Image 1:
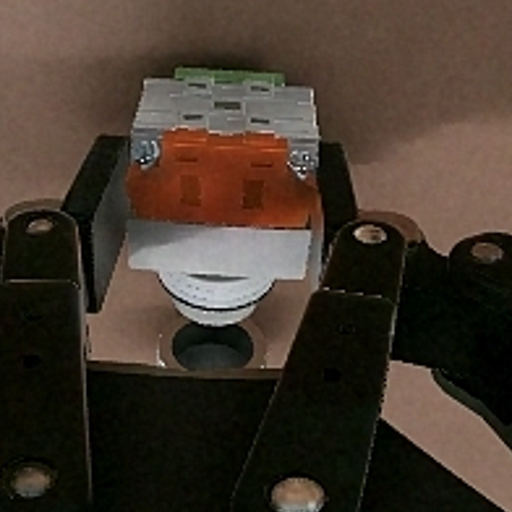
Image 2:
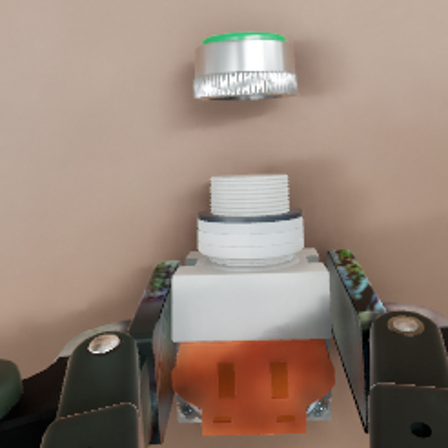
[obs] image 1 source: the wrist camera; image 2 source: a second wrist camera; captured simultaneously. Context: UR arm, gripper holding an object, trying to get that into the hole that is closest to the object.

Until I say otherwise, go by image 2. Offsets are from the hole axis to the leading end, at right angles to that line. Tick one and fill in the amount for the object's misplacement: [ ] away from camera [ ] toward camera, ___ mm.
Toward camera, 1.8 mm
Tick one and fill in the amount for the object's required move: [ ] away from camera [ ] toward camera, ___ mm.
Away from camera, 1.8 mm
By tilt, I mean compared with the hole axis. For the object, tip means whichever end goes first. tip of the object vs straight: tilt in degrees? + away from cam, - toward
+4°
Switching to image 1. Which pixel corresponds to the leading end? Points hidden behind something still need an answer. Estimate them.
(215, 294)
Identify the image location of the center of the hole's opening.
(212, 346)
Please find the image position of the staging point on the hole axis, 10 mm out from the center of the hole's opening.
(213, 320)
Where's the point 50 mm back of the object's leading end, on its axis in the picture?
(226, 126)
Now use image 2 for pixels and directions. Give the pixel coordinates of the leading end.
(249, 175)
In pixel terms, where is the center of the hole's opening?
(246, 97)
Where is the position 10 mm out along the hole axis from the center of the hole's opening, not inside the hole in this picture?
(247, 134)
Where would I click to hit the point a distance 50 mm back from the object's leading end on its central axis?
(254, 380)
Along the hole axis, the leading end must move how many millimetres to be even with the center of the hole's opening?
21.1 mm
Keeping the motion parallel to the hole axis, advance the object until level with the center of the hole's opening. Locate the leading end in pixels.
(245, 97)
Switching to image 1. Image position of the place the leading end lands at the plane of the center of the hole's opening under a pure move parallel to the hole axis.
(212, 351)
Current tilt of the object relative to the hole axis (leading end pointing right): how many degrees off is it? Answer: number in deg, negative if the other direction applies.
-1
